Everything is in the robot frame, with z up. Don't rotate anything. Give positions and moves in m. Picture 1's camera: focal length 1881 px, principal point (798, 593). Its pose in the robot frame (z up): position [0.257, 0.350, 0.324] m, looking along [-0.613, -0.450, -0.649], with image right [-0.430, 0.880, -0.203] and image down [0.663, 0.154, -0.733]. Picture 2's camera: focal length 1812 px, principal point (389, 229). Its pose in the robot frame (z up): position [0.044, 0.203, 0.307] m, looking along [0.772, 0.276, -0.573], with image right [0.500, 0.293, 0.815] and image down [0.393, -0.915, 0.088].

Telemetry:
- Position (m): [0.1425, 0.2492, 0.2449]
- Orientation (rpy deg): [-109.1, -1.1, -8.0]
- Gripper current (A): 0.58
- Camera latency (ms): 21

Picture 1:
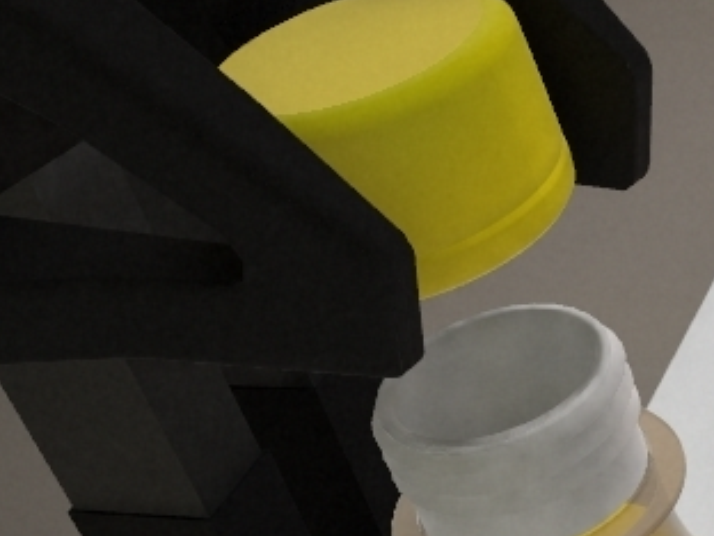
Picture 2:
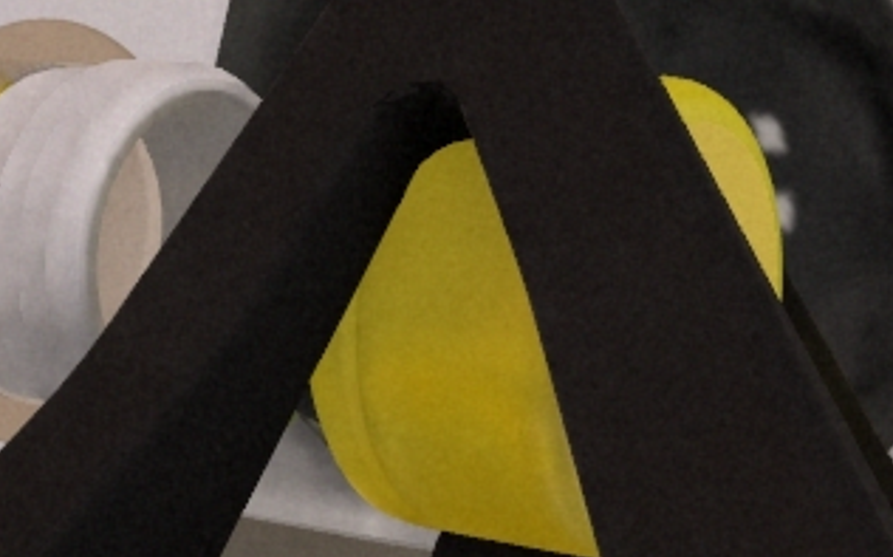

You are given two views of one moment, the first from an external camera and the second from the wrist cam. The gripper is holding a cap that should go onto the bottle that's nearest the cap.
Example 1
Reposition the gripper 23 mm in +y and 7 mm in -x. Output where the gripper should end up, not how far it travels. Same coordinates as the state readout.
[0.1355, 0.2722, 0.2449]
